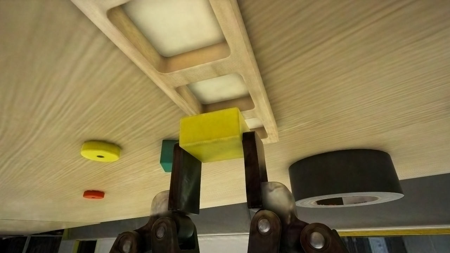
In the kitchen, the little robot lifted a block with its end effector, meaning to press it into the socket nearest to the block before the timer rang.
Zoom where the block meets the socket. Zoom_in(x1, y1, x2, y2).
zoom_in(150, 10, 310, 170)
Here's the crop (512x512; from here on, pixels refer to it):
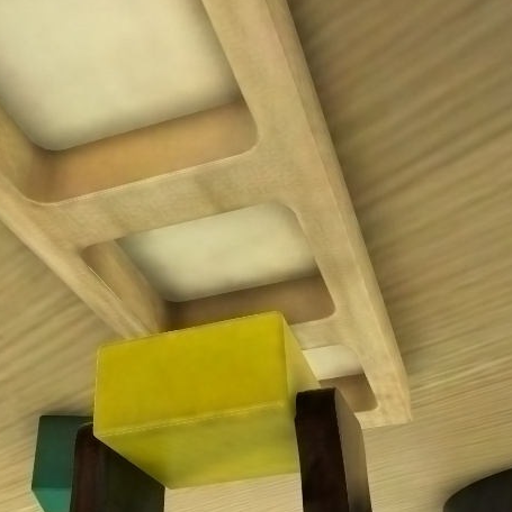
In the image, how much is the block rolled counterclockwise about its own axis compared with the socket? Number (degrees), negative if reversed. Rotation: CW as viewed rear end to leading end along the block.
-1.0
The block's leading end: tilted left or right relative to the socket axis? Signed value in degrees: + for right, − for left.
-1.2
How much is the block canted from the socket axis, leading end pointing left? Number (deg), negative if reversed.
1.2
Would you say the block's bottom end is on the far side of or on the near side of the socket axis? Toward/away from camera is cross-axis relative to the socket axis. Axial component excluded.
near side
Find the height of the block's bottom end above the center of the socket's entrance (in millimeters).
18.3 mm
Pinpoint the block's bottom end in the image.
(217, 366)
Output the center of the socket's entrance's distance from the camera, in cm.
14.0 cm
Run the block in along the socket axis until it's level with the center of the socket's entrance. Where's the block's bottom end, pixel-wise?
(217, 281)
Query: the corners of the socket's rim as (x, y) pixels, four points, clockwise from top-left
(72, 249), (288, 198), (339, 317), (164, 349)
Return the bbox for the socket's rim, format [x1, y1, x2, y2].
[72, 198, 339, 349]
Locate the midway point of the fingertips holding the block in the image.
(222, 420)
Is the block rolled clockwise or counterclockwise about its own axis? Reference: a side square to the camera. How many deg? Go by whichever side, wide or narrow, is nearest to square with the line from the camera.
counterclockwise, 19.1°
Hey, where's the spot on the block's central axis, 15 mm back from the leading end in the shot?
(219, 445)
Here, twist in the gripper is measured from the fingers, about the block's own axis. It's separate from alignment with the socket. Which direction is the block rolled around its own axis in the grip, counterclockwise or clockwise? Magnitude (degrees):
clockwise, 1.7°
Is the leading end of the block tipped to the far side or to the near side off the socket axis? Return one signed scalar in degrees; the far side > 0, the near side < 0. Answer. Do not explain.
-0.1
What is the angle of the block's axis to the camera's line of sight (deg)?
62.9°
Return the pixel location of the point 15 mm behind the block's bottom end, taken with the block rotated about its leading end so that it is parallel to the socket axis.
(217, 445)
